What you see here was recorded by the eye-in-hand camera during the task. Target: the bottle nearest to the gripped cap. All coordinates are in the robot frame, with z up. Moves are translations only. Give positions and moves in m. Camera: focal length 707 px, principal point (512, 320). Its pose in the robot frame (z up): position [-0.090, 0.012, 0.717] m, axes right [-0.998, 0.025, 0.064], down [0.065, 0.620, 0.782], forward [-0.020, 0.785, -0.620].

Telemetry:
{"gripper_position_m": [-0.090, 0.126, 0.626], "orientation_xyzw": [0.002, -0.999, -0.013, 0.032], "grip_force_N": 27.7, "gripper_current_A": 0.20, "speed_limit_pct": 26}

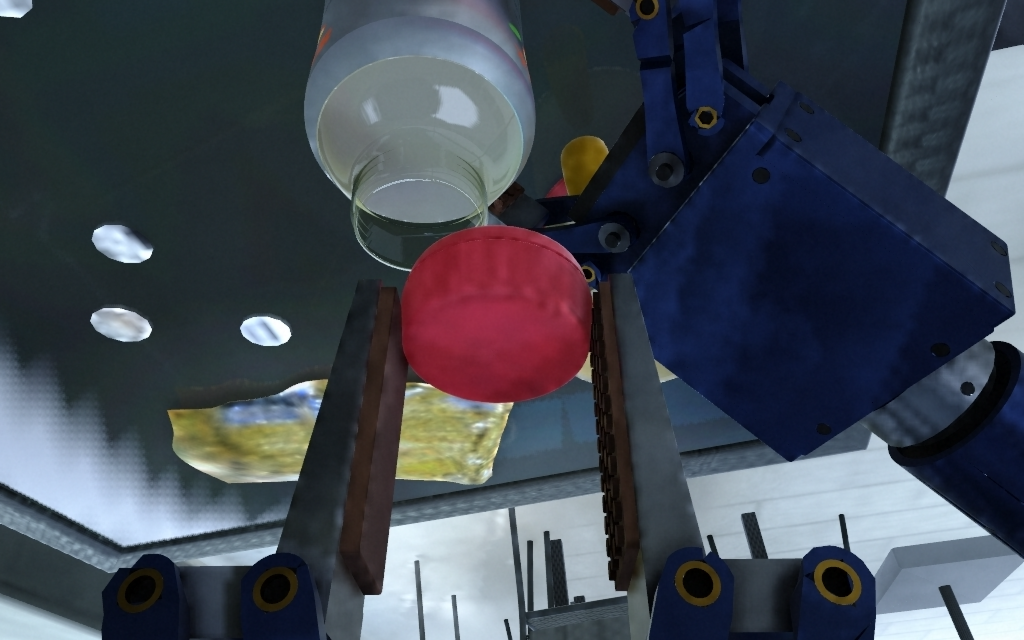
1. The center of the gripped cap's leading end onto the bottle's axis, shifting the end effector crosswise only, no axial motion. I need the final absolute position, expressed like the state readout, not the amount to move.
[-0.073, 0.125, 0.626]

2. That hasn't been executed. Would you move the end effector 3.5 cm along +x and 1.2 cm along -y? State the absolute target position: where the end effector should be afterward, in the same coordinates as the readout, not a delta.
[-0.055, 0.114, 0.626]
